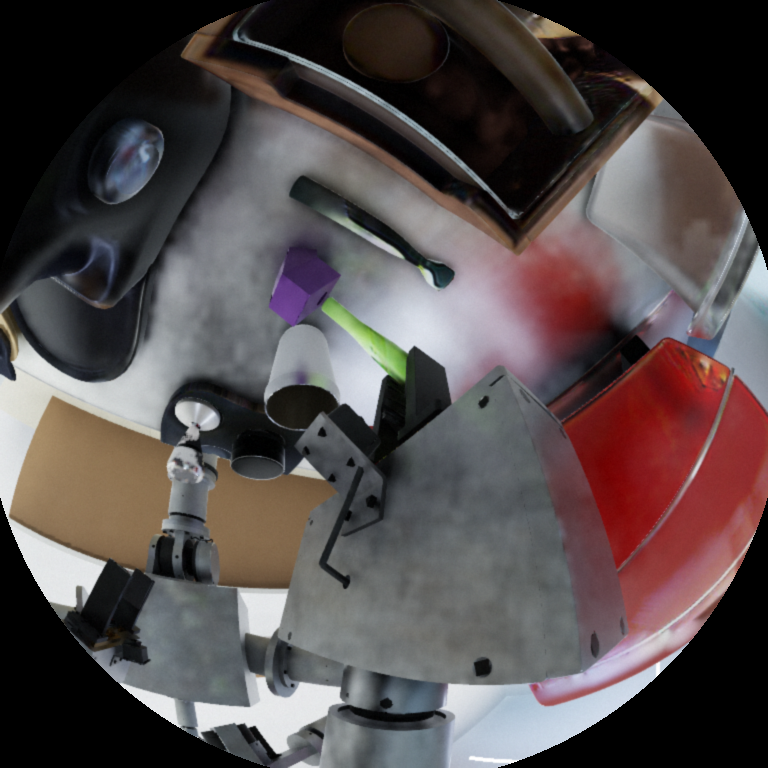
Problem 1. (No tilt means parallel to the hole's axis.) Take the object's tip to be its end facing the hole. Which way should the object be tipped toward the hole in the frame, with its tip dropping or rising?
dropping
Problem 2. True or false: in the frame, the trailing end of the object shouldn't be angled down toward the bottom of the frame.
True
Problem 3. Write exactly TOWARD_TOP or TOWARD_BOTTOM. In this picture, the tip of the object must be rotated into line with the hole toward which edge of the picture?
TOWARD_BOTTOM
